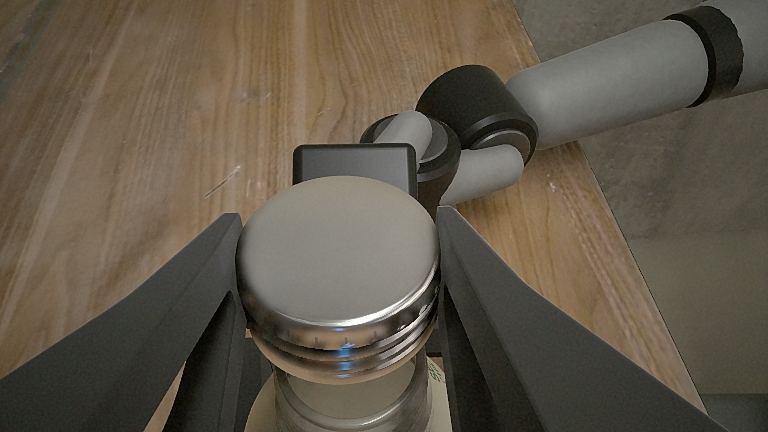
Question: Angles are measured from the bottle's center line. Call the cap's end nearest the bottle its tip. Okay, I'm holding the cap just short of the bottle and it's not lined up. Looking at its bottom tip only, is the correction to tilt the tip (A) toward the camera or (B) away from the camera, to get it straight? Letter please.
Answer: B
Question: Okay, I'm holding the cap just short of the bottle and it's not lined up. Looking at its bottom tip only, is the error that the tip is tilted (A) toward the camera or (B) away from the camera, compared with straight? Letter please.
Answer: A
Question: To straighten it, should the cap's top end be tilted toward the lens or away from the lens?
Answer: Toward the lens, 3 degrees.
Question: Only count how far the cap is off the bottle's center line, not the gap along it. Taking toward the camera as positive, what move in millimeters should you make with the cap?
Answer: 3.8 mm
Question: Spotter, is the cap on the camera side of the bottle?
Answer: No
